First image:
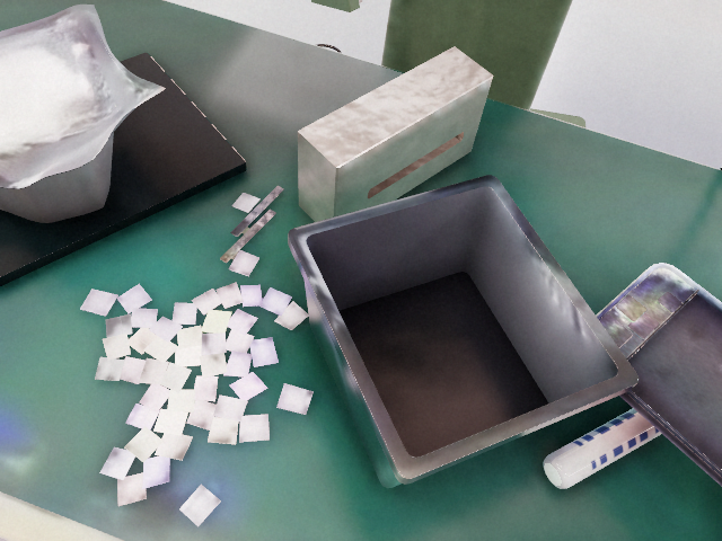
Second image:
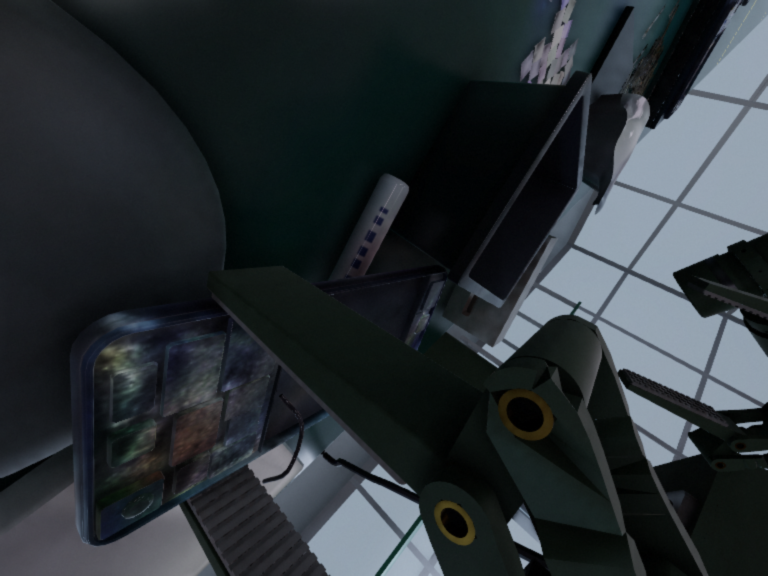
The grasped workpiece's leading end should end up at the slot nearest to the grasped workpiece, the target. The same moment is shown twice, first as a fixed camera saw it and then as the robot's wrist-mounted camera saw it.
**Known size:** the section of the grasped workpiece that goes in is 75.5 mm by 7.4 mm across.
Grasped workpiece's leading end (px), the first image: (614, 299)
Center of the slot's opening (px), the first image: (417, 164)
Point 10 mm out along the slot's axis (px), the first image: (429, 174)
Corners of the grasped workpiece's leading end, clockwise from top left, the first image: (573, 334), (657, 259), (651, 267), (568, 341)
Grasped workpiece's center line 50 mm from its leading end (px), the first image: (702, 372)
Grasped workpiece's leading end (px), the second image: (425, 318)
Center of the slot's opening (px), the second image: (480, 282)
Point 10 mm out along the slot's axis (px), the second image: (476, 283)
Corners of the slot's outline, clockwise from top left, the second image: (494, 243), (502, 247), (468, 317), (461, 313)
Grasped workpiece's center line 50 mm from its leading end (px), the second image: (378, 337)
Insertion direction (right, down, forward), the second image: [0.60, -0.11, 0.80]
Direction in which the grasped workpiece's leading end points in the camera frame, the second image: [0.59, -0.12, 0.80]
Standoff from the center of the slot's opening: 13.2 cm
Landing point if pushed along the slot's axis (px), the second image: (495, 293)
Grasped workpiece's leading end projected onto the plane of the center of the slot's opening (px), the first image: (426, 140)

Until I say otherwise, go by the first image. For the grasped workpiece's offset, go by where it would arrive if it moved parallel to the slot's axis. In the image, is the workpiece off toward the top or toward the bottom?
Top

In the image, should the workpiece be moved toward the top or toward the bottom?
Bottom

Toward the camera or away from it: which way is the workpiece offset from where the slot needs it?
Toward

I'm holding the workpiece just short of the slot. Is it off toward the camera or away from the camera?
It's off toward the camera.
